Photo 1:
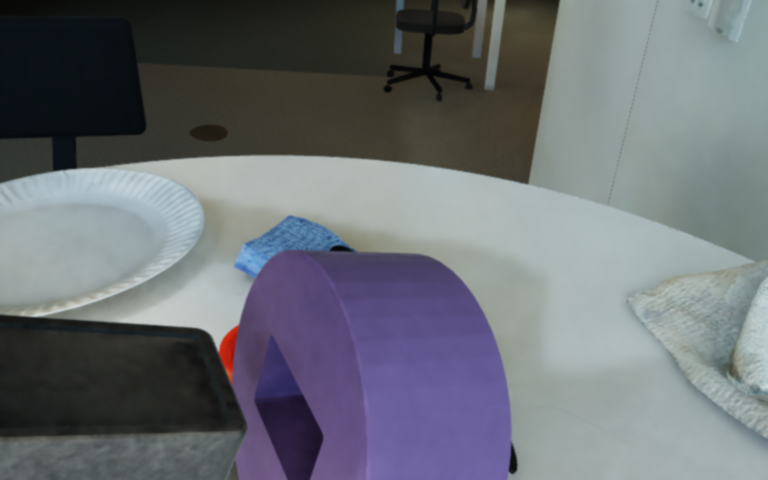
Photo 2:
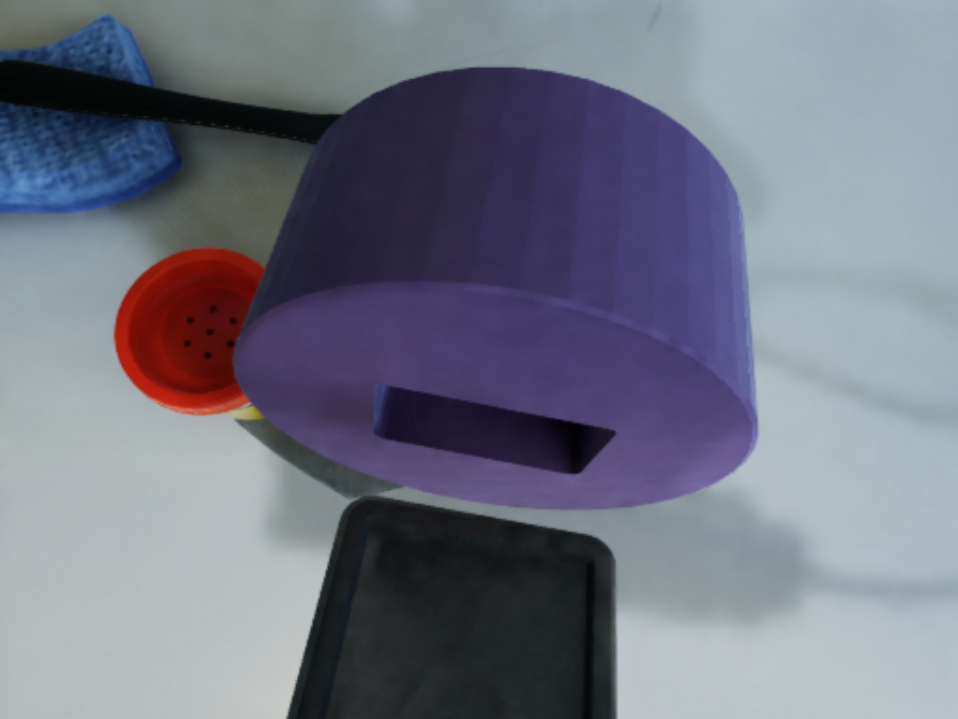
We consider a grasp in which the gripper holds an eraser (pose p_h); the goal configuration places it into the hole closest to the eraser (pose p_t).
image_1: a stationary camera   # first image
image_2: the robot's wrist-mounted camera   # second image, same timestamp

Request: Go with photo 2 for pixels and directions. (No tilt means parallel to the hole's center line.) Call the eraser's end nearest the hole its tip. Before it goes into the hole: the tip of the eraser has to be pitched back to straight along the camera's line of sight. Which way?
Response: Toward the lens

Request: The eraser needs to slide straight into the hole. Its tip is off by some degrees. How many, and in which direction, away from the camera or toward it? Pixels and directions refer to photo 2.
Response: 7 degrees, away from the camera.

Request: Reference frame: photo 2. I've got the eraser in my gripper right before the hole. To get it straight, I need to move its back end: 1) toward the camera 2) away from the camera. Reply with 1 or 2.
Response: 2

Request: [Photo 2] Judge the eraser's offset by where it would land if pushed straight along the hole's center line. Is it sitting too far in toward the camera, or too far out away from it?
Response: Too far in toward the camera

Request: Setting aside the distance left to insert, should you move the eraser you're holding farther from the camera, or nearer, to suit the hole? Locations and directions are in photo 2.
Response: Farther
